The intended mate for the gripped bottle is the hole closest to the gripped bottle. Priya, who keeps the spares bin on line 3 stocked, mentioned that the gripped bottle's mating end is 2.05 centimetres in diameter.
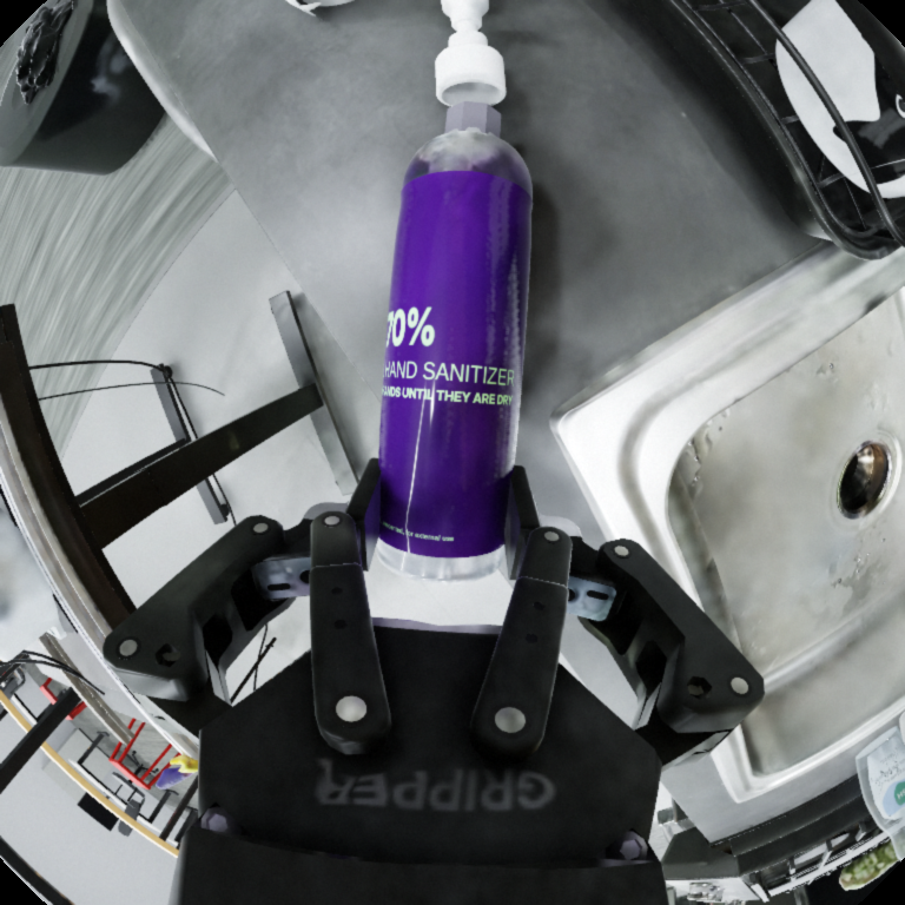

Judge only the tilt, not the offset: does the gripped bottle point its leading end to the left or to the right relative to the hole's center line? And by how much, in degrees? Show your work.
Leading end at (473, 116)
50 mm back along its center line: (465, 225)
If it were straight, that would be at (479, 232)
The difference has a component of 13.6 px to the left
At about 2.73 px/mm, that's 13.6 / 2.73 = 5.0 mm
Its rear end leans asin(5.0 / 50) = 6° that way, so its leading end points to the right
Answer: 6 degrees right

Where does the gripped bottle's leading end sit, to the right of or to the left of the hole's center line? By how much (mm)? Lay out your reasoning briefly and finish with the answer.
Leading end at (473, 116), hole at (471, 95)
Gap along the axis ≈ 9.6 mm
Pushed straight in, it lands at (472, 97)
Its miss has a component of 0.8 px to the right
Scale that way ≈ 2.57 px/mm
Offset = 0.8 / 2.57 = 0.3 mm
Answer: 0.3 mm right

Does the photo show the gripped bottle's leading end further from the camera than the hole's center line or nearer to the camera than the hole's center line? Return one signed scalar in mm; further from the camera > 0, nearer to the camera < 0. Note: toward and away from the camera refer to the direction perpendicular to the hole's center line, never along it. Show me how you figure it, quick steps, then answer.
Leading end at (473, 116), hole at (471, 95)
Gap along the axis ≈ 9.6 mm
Pushed straight in, it lands at (472, 97)
Its miss has a component of 1.9 px further from the camera
Scale that way ≈ 1.08 px/mm
Offset = 1.9 / 1.08 = 1.8 mm
Answer: 1.8

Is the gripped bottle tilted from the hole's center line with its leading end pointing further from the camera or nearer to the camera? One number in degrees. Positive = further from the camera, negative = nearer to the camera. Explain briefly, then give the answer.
If it were straight, the gripped bottle would be seen about 64° from end-on
It's seen about 53° from end-on
Its rear end leans 64 - 53 = 11° nearer to the camera, so its leading end points further from the camera
Answer: 11
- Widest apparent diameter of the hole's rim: 60 px
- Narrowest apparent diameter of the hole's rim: 25 px
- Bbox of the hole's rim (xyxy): [441, 81, 500, 107]
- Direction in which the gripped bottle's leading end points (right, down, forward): [0.07, -0.98, -0.16]
